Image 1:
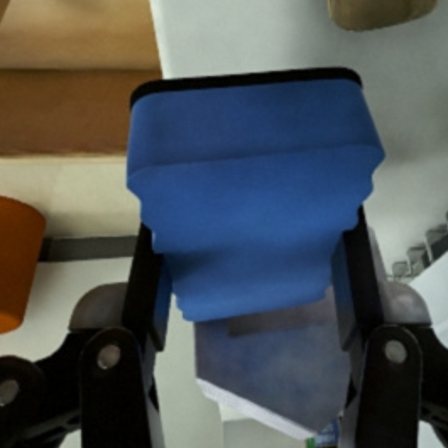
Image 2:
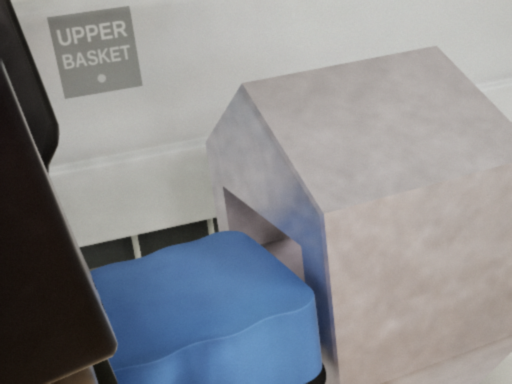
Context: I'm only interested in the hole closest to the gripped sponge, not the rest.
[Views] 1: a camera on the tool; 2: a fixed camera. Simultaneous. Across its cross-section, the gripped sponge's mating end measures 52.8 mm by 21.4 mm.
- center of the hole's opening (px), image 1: (294, 295)
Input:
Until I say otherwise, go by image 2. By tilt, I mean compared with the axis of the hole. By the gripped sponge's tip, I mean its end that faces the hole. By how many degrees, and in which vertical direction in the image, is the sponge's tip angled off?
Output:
1.9° up
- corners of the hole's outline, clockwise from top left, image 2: (222, 185), (301, 245), (310, 331), (232, 253)
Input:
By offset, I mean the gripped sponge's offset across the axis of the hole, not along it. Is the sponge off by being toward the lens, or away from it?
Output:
Toward the lens, 10.8 mm.
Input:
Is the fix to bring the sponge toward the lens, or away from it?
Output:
Away from the lens, 10.8 mm.
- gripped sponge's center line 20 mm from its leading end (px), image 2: (206, 321)
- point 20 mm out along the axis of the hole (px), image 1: (299, 279)
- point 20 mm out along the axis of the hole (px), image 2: (189, 270)
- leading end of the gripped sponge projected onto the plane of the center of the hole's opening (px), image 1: (253, 285)
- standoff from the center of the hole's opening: 1.5 mm
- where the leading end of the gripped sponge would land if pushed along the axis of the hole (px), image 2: (288, 293)
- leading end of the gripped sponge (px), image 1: (253, 284)
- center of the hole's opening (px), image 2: (261, 250)
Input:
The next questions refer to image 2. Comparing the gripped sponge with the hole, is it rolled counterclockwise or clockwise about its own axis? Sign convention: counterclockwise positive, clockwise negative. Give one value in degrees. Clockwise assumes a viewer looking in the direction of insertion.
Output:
+0.3
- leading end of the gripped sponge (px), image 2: (282, 295)
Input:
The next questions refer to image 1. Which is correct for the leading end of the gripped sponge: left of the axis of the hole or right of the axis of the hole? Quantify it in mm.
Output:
16.4 mm left
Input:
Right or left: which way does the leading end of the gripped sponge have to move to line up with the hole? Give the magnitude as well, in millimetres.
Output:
16.4 mm right
